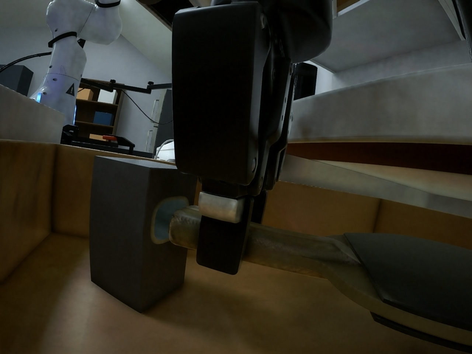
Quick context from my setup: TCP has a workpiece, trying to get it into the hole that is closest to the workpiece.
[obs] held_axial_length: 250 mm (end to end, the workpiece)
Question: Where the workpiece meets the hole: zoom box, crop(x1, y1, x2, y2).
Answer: crop(110, 84, 380, 354)
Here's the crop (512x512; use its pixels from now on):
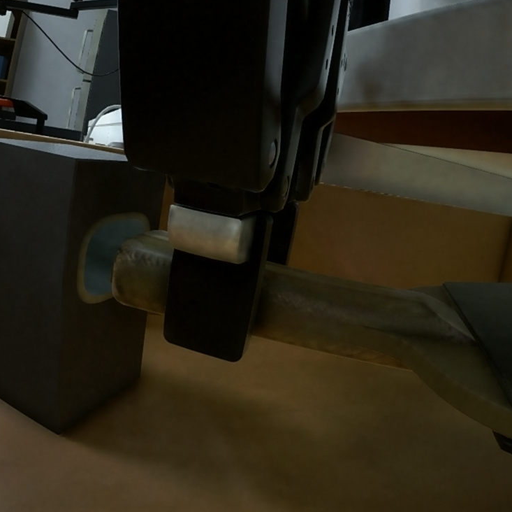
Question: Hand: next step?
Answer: It's lined up and straight, so guide it straight in.
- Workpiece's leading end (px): (137, 263)
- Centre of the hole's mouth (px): (117, 256)
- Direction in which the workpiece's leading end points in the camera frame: [-0.94, -0.17, 0.30]
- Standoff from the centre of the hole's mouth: 8 mm
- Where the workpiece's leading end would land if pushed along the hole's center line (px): (117, 256)
